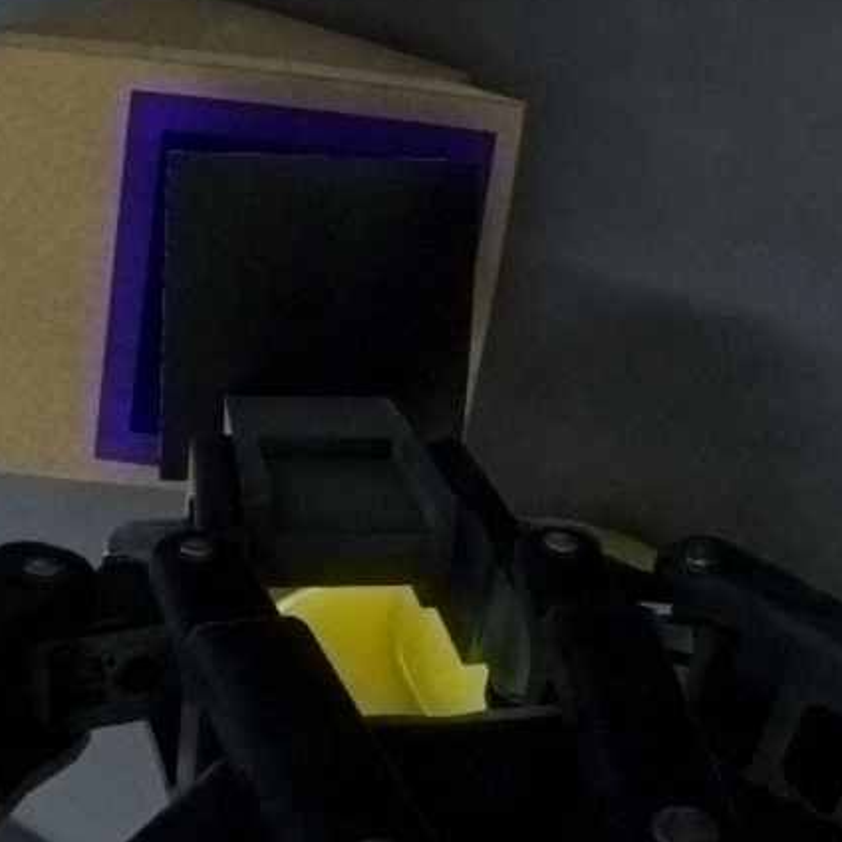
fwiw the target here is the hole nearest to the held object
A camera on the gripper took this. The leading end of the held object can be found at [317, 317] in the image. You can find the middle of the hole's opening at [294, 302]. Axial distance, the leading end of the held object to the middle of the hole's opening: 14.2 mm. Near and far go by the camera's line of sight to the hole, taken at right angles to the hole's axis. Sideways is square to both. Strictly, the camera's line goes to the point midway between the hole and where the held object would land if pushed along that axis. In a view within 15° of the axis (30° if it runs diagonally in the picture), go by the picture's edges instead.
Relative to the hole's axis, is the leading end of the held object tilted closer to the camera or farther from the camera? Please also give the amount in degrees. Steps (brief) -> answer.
If it were straight, the held object would be seen about 21° from end-on
It's seen about 17° from end-on
Its rear end leans 21 - 17 = 4° closer to the camera, so its leading end points farther from the camera
Answer: farther, 4 deg
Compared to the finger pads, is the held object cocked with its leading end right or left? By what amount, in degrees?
0 deg
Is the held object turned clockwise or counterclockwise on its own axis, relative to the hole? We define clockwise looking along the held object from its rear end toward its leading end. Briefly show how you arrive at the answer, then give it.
Across its leading end, its midline runs from [163, 314] to [464, 318]
Matched to the hole, that would run from [164, 301] to [462, 330]
So it's rolled about 5° counterclockwise
Answer: counterclockwise
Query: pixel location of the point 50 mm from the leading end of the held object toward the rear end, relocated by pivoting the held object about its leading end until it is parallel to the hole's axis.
[377, 423]
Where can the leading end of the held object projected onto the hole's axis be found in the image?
[305, 324]
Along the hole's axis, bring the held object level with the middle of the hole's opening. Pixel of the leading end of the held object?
[305, 295]
